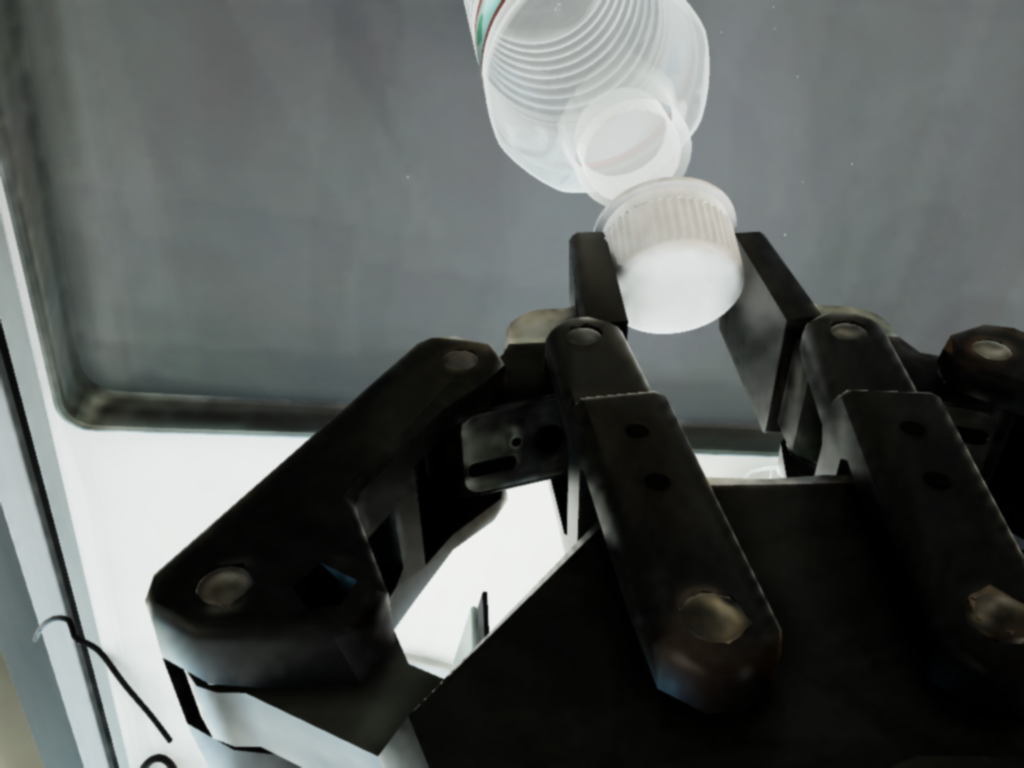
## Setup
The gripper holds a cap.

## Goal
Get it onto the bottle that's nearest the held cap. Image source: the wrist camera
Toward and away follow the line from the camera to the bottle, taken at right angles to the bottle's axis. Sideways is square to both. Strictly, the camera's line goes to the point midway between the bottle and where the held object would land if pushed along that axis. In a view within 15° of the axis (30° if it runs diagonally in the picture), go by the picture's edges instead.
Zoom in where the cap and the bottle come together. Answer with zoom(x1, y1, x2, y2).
zoom(490, 70, 780, 360)
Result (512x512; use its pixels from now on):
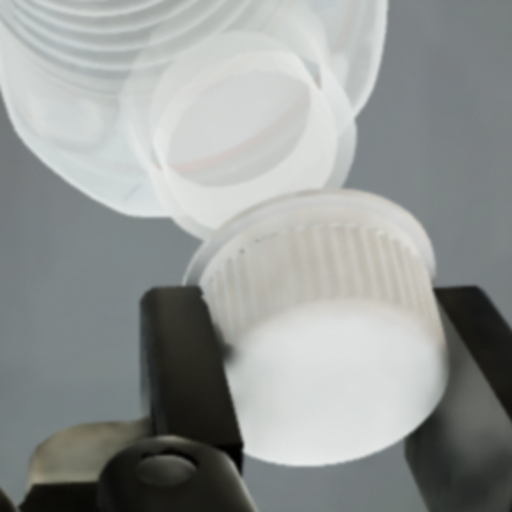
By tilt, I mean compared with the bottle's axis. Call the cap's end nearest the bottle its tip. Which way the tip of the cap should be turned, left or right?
It should be turned to the left.
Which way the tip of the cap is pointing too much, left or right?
It points too much to the right.
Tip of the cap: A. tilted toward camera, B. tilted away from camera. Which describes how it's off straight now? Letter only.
A
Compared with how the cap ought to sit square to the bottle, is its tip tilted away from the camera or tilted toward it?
Toward it
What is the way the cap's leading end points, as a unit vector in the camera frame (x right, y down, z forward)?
[-0.03, -0.81, 0.58]
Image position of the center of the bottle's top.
(251, 155)
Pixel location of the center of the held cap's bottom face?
(306, 281)
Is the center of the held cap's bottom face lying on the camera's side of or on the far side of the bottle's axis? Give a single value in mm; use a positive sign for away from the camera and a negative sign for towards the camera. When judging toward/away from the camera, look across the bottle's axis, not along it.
-0.6
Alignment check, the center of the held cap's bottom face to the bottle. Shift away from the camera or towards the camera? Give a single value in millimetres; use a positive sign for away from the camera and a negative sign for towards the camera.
0.6
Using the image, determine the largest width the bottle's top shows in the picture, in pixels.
178 px
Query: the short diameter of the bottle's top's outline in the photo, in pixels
154 px
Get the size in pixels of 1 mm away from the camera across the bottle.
7.1
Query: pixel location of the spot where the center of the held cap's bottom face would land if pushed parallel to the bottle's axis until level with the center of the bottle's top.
(246, 153)
